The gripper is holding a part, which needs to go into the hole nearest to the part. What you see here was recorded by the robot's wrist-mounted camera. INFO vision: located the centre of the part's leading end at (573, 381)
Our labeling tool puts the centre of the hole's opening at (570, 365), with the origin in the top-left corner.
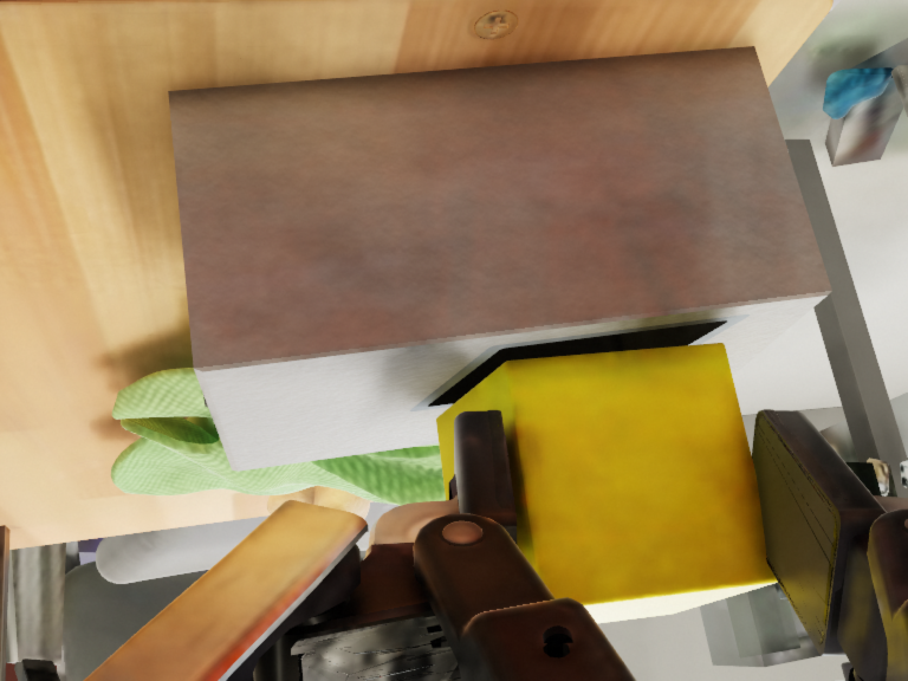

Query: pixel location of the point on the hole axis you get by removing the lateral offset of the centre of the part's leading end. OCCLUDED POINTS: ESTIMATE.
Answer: (573, 379)
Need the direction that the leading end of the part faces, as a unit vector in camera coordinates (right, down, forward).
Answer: [-0.13, -0.92, 0.38]
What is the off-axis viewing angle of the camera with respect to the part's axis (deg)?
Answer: 71
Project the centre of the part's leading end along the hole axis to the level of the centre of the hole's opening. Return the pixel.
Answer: (570, 368)
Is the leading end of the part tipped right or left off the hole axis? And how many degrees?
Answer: 2 degrees right
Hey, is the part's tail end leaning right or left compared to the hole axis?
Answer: Left
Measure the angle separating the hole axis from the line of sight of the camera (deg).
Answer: 74
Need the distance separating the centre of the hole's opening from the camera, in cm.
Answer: 18.4 cm
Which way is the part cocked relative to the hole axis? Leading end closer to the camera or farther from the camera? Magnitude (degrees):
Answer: 4 degrees farther
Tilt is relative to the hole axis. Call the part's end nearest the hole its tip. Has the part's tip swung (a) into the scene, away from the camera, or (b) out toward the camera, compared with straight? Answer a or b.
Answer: a
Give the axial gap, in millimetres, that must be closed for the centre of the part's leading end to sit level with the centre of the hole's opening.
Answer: 2.6 mm
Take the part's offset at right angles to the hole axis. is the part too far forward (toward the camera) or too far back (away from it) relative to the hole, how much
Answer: too far back, 1.6 mm
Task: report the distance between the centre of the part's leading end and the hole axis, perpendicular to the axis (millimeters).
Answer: 1.6
